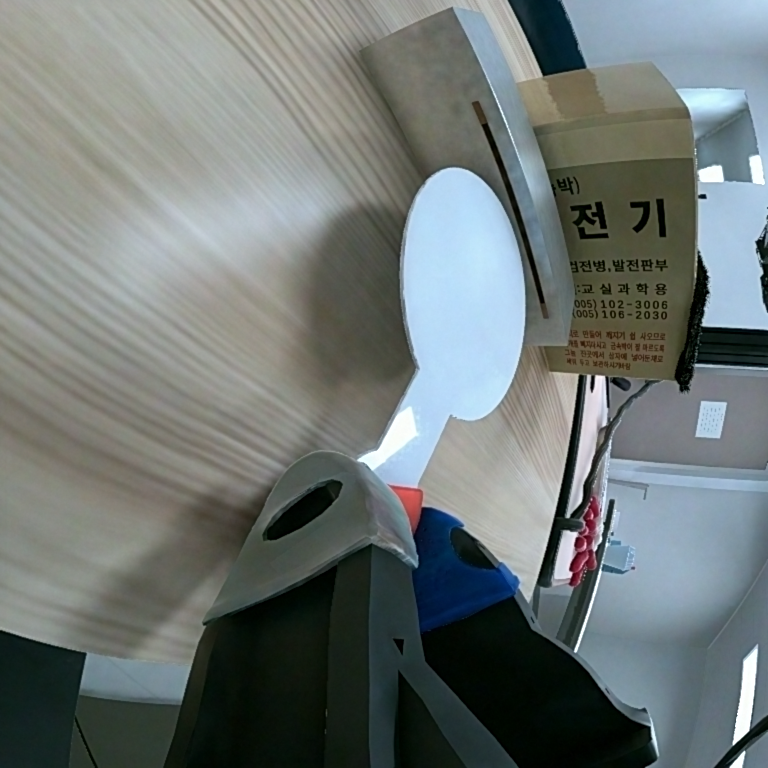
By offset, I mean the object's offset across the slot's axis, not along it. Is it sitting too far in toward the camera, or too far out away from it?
Too far out away from it
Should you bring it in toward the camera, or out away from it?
In toward the camera
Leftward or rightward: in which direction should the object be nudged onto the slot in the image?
Rightward
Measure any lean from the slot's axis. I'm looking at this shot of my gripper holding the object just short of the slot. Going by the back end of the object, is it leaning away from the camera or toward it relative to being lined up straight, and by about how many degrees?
Away from the camera, 6°
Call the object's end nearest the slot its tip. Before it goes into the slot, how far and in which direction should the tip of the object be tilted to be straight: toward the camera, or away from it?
6° away from the camera
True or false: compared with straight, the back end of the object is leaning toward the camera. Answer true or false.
false
